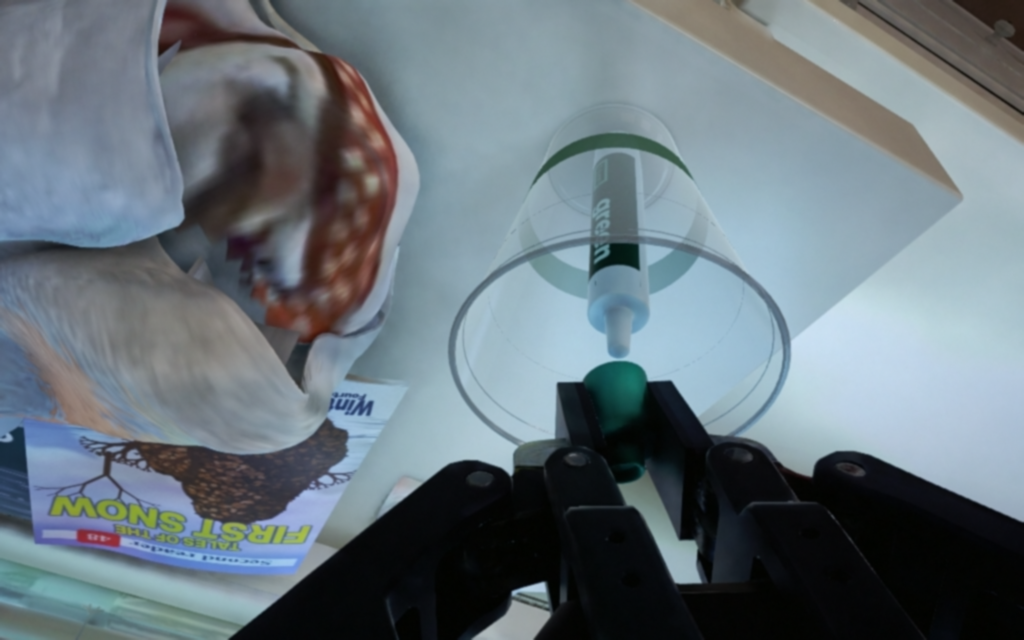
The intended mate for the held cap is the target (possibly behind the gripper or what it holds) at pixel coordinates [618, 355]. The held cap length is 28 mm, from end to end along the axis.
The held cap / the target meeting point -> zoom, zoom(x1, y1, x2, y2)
zoom(540, 280, 730, 470)
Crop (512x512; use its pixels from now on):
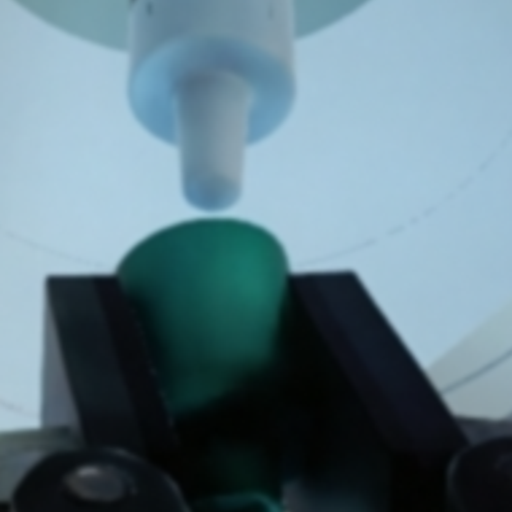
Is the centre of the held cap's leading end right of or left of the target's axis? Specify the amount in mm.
1.6 mm left
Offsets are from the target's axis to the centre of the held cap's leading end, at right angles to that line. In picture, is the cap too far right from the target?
No
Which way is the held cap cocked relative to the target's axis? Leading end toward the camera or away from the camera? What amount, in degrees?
3.6° toward
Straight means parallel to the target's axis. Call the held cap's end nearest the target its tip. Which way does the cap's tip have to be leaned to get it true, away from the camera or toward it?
Away
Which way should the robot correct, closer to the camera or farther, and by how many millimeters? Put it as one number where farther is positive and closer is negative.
-1.0 mm
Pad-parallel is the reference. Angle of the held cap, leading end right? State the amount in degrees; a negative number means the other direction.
2.5
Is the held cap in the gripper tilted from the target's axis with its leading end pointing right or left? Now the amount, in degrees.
4.6° left
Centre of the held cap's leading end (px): (197, 271)
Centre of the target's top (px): (212, 202)
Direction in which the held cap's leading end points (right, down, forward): [0.01, -0.73, 0.69]
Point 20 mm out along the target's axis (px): (216, 359)
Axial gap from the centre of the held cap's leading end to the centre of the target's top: 8.3 mm
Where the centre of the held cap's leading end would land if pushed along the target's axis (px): (196, 209)
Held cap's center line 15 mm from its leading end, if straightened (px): (198, 394)
